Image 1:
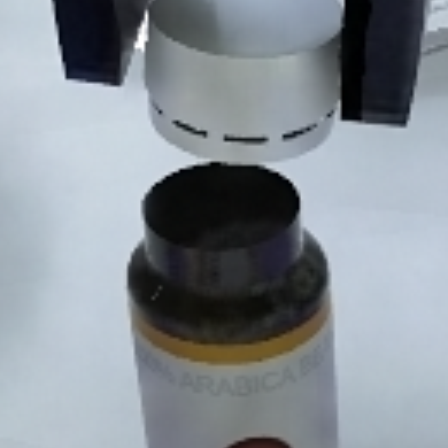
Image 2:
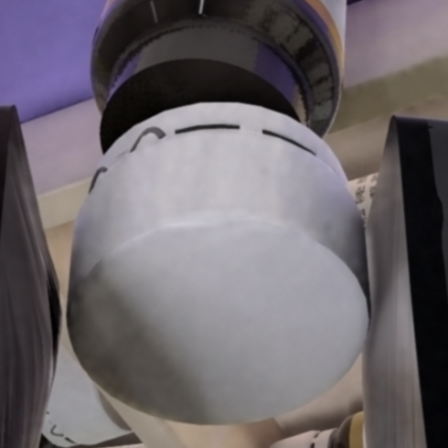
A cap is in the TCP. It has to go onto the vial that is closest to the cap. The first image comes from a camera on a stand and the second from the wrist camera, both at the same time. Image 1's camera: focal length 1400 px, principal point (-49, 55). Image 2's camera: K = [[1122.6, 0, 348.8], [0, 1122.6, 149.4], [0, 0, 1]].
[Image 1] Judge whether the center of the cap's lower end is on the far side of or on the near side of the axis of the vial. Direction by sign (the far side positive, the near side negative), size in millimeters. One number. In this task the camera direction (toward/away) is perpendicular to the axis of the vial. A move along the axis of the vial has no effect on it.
1.6
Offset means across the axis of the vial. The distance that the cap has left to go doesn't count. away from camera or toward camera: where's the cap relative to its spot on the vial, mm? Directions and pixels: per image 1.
away from camera, 1.6 mm
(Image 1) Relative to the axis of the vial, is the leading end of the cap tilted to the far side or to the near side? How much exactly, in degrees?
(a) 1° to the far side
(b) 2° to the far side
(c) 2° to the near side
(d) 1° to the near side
b
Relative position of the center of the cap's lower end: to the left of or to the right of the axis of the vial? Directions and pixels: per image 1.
Right
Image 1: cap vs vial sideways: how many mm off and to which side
3.2 mm, right
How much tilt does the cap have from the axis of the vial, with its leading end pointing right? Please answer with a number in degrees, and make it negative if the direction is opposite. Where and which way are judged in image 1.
-6
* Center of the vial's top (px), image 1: (220, 203)
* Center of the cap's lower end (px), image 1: (240, 114)
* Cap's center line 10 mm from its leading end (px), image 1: (244, 37)
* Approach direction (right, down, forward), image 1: [0.16, 0.88, 0.45]
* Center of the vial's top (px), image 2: (203, 145)
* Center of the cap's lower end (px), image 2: (220, 206)
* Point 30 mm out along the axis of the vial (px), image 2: (147, 413)
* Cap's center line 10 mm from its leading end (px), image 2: (220, 296)
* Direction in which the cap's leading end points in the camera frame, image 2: [-0.09, -0.61, 0.79]
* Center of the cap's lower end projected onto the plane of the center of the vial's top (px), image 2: (234, 127)
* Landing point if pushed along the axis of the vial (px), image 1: (246, 193)
